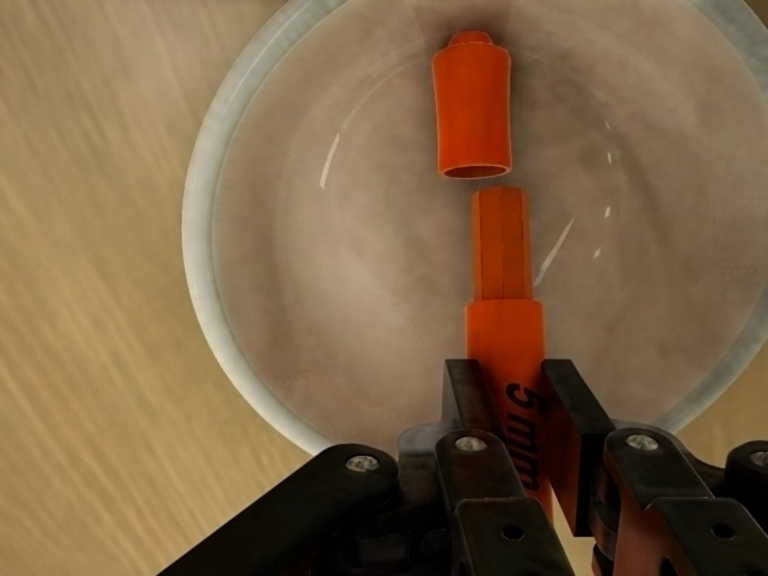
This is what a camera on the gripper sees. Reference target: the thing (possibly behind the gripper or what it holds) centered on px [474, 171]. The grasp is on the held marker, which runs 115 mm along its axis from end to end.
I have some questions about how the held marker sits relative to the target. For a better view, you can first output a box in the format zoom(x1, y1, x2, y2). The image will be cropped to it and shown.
zoom(350, 120, 620, 390)
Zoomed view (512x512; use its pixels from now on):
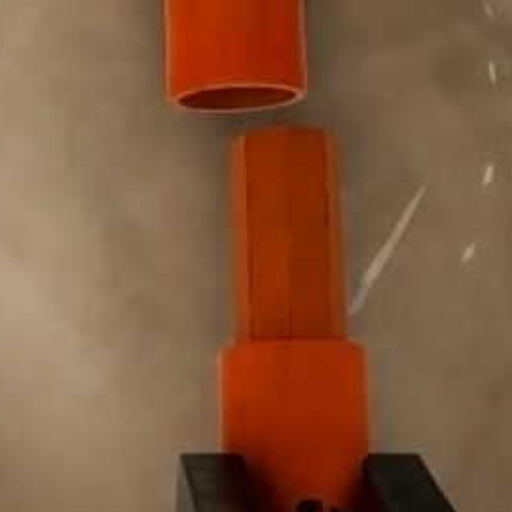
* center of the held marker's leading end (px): (283, 142)
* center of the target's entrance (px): (237, 98)
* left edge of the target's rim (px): (177, 101)
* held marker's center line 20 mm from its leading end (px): (289, 297)
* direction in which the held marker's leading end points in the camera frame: [0.00, -0.98, 0.22]
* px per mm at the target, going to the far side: 1.5
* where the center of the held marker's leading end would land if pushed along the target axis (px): (282, 98)
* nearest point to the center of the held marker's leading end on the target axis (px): (238, 143)
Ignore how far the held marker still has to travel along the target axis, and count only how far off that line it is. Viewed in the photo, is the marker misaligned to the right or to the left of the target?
Right
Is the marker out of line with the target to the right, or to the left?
right
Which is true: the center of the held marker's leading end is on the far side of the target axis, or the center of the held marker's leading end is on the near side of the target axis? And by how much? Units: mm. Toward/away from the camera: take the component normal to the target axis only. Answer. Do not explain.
1.4 mm to the far side
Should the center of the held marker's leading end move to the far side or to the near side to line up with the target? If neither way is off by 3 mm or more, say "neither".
neither
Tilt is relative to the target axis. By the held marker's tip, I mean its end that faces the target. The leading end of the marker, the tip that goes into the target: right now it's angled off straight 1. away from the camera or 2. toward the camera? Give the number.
1
